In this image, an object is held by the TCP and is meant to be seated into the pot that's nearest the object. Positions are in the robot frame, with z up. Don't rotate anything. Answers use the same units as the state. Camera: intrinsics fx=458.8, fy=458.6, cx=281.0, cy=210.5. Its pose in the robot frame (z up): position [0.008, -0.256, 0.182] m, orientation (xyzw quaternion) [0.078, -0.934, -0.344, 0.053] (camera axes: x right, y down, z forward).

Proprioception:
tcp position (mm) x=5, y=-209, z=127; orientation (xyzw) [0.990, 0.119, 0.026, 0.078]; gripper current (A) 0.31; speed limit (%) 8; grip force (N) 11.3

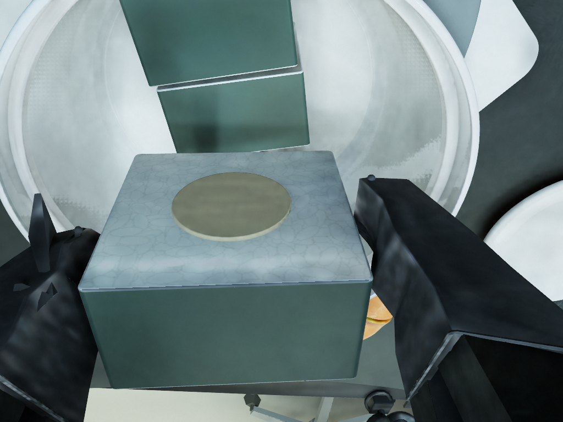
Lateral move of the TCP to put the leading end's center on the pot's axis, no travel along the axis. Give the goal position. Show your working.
Now at x=5, y=-209, z=127
Move by x=-2, y=14, z=0
x: 5 - 2 = 3
y: -209 + 14 = -195
z: 127 + 0 = 127
=> x=3, y=-195, z=127
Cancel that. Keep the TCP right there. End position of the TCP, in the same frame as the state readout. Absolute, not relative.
x=5, y=-209, z=127
